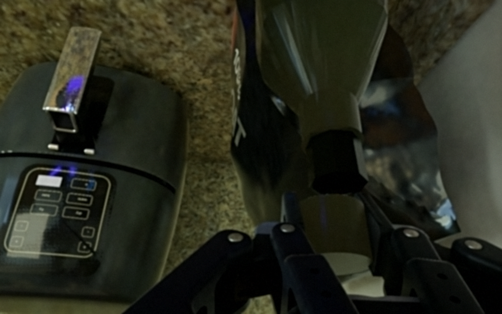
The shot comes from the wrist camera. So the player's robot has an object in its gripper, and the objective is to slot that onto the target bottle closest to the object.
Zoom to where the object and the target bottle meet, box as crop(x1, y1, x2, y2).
crop(250, 140, 400, 290)
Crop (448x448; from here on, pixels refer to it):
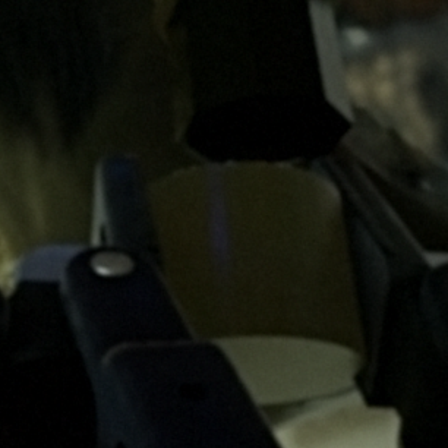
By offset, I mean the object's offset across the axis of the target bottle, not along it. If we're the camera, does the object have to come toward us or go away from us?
toward us
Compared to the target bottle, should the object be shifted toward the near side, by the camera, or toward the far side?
Toward the near side, 5 mm.
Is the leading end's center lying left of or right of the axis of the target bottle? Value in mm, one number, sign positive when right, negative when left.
-6
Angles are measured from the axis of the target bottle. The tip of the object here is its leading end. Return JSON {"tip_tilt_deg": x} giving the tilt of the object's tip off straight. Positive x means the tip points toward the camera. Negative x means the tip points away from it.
{"tip_tilt_deg": -3}
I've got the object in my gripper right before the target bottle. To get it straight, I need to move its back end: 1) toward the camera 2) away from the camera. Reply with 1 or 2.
2
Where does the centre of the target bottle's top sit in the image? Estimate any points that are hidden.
(263, 135)
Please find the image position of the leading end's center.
(232, 207)
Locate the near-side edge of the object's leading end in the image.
(224, 160)
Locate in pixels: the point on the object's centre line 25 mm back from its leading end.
(249, 370)
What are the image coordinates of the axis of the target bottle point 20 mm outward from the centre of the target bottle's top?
(281, 259)
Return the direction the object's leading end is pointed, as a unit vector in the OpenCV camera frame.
[0.04, -0.83, 0.56]
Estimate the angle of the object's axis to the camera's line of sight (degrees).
65 degrees
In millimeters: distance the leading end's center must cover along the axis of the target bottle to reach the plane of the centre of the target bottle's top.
9 mm
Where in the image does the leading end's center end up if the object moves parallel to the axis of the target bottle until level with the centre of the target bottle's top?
(226, 153)
